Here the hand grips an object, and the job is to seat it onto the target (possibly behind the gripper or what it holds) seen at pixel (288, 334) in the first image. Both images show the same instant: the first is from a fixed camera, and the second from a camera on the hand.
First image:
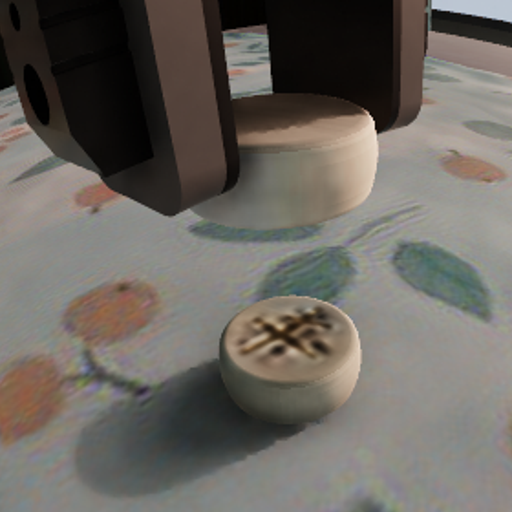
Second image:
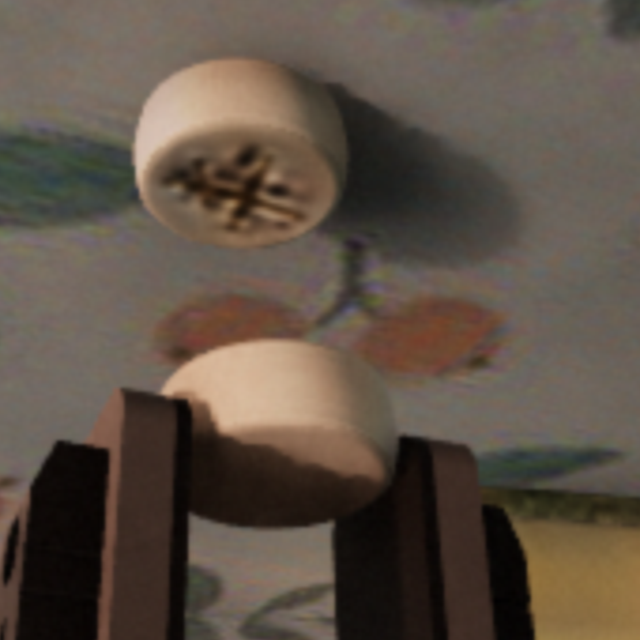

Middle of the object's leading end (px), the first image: (277, 188)
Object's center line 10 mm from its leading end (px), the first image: (271, 114)
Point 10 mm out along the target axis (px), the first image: (285, 286)
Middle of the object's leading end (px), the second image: (274, 396)
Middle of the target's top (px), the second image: (241, 192)
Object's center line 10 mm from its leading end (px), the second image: (277, 482)
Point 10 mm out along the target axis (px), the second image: (241, 262)
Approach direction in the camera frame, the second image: [-0.03, -0.87, 0.49]
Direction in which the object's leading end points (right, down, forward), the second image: [-0.05, -0.87, 0.50]
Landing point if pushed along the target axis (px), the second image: (272, 182)
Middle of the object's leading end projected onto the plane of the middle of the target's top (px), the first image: (288, 350)
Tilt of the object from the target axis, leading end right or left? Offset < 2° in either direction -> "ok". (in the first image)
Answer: ok
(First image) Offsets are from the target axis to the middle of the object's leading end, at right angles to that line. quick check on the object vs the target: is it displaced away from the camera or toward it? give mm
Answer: toward the camera, 4 mm
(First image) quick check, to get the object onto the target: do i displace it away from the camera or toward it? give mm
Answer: away from the camera, 4 mm
